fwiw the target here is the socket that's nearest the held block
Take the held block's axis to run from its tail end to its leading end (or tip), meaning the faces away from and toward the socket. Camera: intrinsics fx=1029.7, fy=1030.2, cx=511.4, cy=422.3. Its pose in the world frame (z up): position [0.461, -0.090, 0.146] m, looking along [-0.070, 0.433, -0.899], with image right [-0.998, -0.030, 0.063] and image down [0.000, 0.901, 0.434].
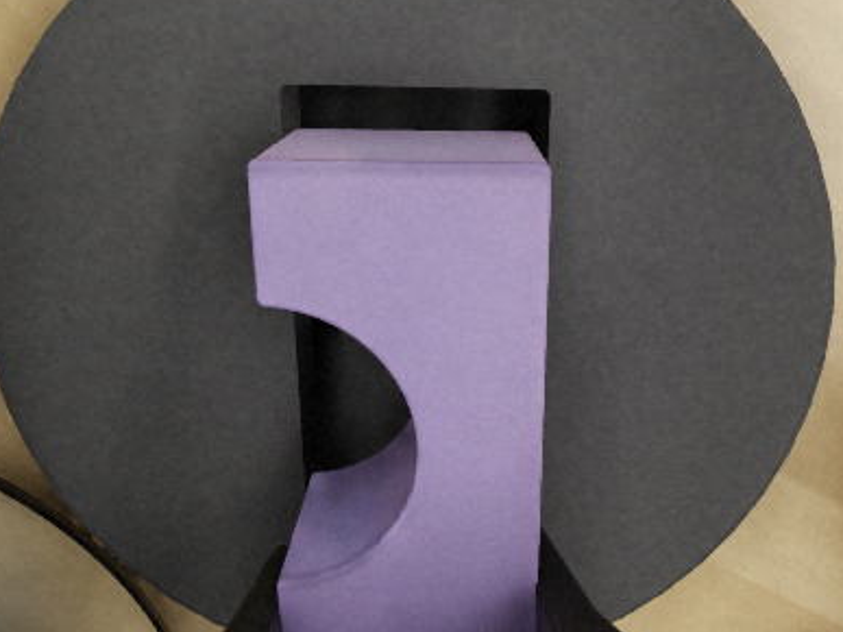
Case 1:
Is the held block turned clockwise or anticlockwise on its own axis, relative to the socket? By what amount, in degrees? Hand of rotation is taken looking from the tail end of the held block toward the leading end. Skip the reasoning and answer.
0°

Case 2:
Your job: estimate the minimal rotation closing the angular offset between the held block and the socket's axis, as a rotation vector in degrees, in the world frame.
[-4, -1, 0]

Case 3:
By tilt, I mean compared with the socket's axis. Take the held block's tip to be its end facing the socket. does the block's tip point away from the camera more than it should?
yes

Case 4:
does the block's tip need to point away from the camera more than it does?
no

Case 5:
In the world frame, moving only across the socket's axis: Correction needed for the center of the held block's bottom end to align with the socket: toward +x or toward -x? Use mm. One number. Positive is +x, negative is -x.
-0.5

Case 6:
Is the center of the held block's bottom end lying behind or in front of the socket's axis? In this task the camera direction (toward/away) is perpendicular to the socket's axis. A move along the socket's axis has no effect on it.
behind

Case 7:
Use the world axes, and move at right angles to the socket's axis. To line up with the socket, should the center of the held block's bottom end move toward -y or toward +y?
-y
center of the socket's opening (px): x=418, y=334
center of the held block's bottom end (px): x=415, y=364
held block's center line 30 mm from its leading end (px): x=407, y=433
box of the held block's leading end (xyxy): [291, 128, 530, 565]
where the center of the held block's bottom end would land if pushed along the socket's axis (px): x=416, y=354
